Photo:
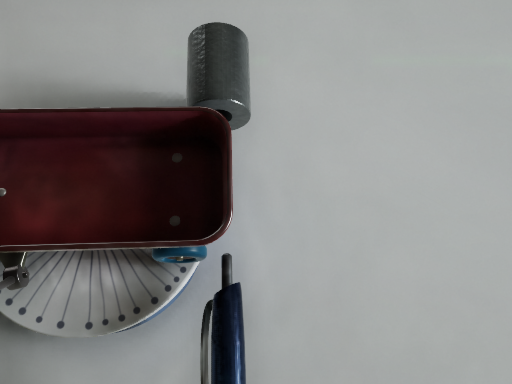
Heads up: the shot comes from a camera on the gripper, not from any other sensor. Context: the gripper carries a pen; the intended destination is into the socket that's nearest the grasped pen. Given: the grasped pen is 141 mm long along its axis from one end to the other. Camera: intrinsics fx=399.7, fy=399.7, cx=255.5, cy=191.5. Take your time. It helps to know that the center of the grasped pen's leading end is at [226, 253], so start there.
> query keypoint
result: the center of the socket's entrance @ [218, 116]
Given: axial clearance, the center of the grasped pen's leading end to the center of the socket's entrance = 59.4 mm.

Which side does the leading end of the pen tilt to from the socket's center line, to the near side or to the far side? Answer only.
far side
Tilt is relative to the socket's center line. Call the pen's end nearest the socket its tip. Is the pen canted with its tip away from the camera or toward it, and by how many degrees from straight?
Tip away from the camera, 8°
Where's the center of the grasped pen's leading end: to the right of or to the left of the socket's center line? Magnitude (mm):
3 mm right
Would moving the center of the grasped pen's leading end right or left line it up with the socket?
left
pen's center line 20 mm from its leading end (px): [227, 306]
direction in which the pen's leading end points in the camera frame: [-0.05, -0.89, 0.45]
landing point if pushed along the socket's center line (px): [225, 117]
